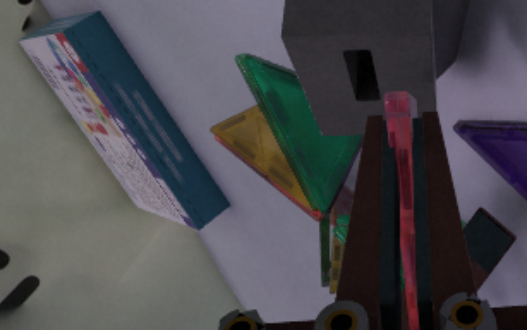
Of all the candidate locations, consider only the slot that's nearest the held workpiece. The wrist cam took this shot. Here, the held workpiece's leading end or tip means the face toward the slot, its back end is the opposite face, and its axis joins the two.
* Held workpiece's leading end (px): (407, 100)
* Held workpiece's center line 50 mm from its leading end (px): (409, 224)
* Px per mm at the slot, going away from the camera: 1.3
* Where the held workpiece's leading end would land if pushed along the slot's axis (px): (407, 73)

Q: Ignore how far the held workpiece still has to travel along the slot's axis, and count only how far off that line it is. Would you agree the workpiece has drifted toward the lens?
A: Yes

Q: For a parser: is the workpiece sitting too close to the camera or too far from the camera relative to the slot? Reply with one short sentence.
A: It is too close to the camera.

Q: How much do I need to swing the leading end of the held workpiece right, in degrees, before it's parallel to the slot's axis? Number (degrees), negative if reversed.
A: 0

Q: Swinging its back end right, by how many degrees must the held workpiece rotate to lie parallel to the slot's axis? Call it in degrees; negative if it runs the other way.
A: 0

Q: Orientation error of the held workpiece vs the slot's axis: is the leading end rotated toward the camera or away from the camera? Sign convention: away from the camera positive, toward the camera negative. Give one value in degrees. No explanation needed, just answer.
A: +23

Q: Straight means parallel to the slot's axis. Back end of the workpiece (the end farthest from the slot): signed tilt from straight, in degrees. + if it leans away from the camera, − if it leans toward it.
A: -23°
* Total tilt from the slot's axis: 23 degrees
